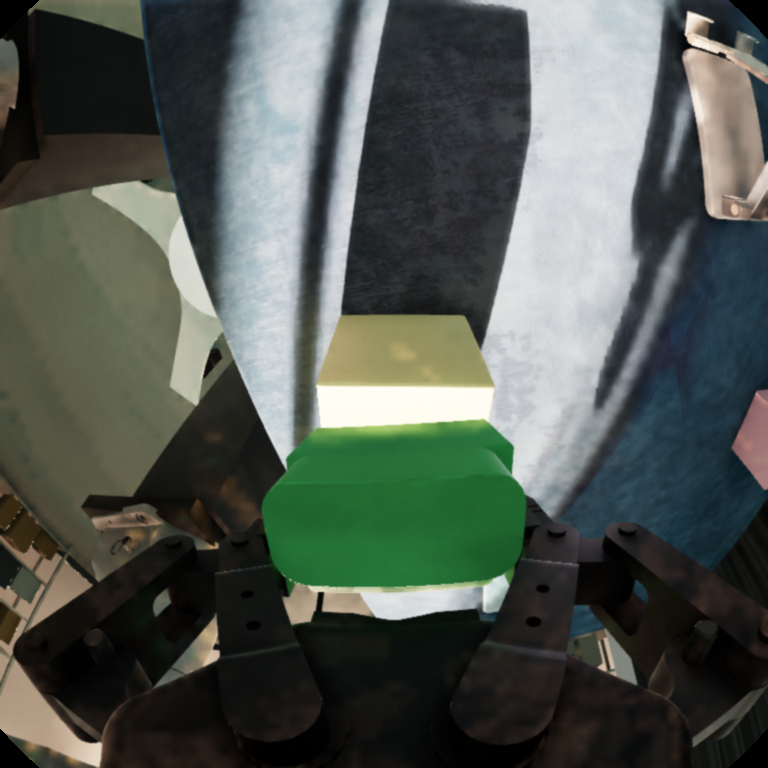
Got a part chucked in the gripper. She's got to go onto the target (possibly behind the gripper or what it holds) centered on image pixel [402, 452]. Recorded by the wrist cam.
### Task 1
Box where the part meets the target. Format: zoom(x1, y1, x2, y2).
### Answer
zoom(230, 340, 620, 730)
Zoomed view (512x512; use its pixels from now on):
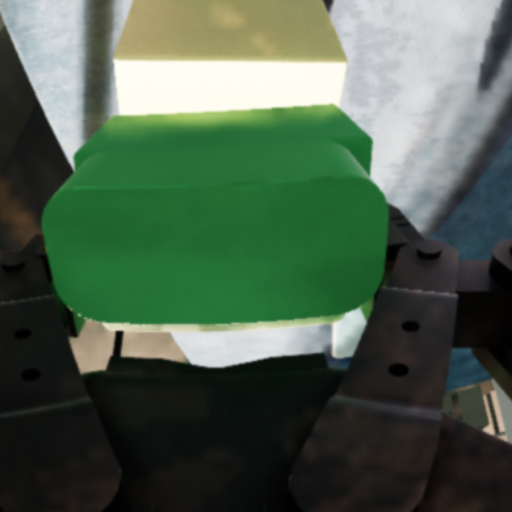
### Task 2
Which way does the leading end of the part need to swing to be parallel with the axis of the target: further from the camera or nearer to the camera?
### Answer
nearer
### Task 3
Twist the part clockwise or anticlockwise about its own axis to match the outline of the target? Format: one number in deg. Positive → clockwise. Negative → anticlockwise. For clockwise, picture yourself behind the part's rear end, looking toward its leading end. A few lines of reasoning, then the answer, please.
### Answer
Across its leading end, its midline runs from (112, 212) to (335, 202)
Matched to the target, that would run from (112, 205) to (335, 209)
So it's rolled about 4° anticlockwise
=> 4
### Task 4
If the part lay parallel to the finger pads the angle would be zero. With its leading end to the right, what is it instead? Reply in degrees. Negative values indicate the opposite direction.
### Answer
0
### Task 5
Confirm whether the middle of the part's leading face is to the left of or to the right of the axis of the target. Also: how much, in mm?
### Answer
left, 0.3 mm
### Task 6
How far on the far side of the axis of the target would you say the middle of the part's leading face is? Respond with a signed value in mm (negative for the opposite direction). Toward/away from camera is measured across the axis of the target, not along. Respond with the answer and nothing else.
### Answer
3.1
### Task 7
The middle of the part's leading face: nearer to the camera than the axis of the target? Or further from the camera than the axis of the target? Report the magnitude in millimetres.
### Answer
further, 3.1 mm
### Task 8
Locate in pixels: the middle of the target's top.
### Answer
(225, 148)
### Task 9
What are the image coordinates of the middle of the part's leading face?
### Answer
(223, 210)
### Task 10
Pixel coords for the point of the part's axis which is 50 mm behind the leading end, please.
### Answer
(221, 310)
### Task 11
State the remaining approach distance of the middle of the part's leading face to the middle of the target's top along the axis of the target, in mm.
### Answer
24.5 mm
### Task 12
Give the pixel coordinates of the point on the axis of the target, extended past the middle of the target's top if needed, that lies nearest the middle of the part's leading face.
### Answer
(224, 204)
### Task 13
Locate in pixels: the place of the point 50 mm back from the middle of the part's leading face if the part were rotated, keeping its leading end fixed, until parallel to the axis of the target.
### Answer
(218, 367)
